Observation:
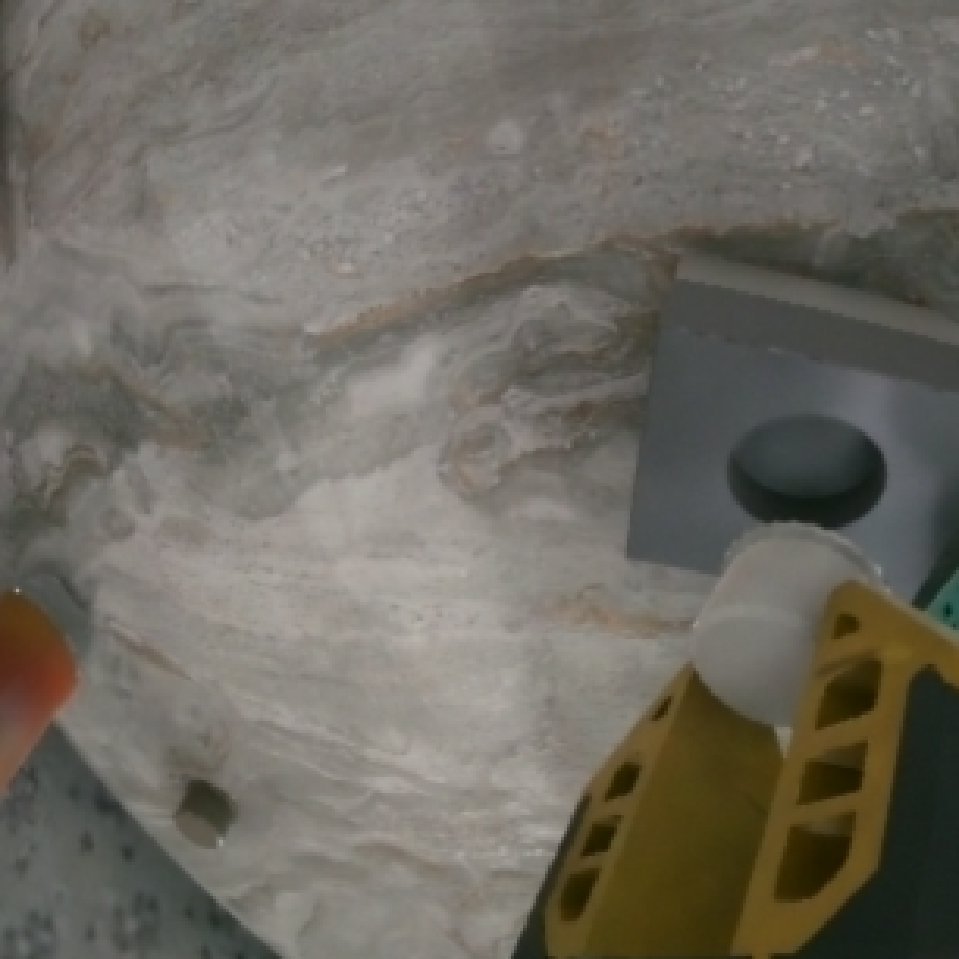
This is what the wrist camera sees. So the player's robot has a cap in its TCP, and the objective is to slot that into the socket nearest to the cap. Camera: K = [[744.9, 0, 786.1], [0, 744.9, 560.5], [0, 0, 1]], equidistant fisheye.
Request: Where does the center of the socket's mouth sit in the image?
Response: (806, 477)

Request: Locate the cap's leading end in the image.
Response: (805, 594)

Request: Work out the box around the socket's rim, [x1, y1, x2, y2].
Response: [726, 413, 887, 533]

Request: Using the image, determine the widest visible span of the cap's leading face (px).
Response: 178

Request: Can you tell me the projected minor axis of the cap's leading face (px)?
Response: 126

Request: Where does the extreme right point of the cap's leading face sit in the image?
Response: (893, 613)

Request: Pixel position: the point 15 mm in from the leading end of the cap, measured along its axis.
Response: (780, 651)

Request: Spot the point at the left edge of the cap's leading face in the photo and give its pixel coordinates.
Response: (722, 575)

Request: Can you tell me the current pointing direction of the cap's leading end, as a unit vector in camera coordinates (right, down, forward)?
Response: [0.30, -0.62, 0.73]

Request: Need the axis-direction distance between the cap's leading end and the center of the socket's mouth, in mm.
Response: 39

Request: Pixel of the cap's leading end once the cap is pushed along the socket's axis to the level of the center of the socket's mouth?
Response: (809, 455)

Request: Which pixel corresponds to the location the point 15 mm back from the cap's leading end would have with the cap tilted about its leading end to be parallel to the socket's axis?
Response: (803, 662)

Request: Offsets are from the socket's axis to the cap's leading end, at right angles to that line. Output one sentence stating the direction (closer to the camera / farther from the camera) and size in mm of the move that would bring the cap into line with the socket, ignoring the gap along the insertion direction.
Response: Move it 7 mm farther from the camera.

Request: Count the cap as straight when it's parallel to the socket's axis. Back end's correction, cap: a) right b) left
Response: a

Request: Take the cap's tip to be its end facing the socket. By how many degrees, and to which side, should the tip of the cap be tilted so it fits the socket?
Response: 15° to the left

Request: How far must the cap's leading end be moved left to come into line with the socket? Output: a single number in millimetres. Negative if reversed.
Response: +1

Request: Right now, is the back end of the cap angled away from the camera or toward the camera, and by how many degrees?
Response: Toward the camera, 9 degrees

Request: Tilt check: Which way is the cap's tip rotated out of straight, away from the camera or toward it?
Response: The tip is rotated 9° away from the camera.

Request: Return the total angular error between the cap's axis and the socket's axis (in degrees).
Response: 18
